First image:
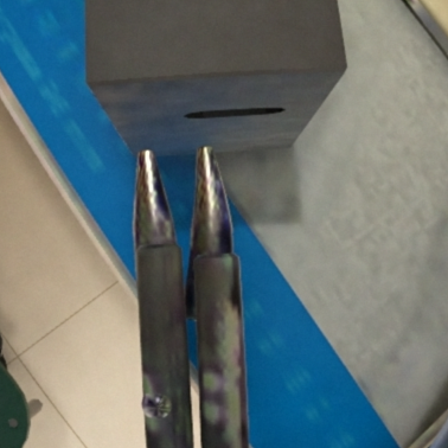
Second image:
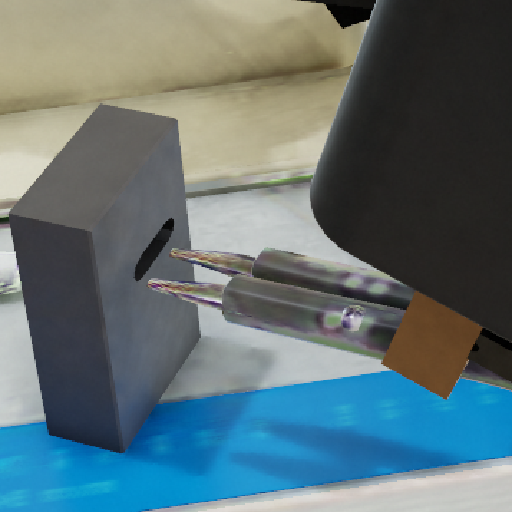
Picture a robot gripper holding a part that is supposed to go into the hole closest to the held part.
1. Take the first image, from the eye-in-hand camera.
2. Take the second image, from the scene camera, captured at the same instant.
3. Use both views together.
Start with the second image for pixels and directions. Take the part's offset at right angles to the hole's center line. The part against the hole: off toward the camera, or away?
toward the camera

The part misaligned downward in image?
Yes

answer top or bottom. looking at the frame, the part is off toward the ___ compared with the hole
bottom
